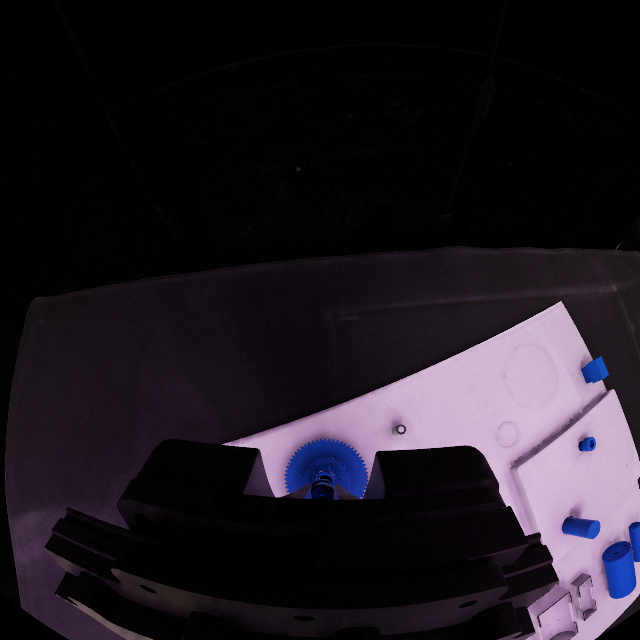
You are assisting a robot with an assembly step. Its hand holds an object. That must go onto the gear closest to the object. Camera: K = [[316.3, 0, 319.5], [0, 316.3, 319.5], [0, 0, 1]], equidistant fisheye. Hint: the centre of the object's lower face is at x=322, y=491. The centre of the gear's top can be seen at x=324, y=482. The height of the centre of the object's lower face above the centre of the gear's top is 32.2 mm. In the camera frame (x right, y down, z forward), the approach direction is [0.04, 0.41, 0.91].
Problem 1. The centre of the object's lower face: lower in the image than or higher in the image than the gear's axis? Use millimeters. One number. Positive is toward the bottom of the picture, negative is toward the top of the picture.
2

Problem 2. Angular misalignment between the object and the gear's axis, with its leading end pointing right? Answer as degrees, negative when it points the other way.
-1

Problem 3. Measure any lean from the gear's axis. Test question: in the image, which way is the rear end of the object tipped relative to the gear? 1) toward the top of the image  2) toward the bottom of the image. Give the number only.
2

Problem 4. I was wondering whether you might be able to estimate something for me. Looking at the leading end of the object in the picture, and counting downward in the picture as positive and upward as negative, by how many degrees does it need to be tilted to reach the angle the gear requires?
+4°
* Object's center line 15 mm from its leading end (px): x=322, y=496
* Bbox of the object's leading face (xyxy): [309, 478, 336, 503]
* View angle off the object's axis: 11°
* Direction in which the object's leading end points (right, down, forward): [0.03, 0.34, 0.94]
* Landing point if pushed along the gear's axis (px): x=324, y=485
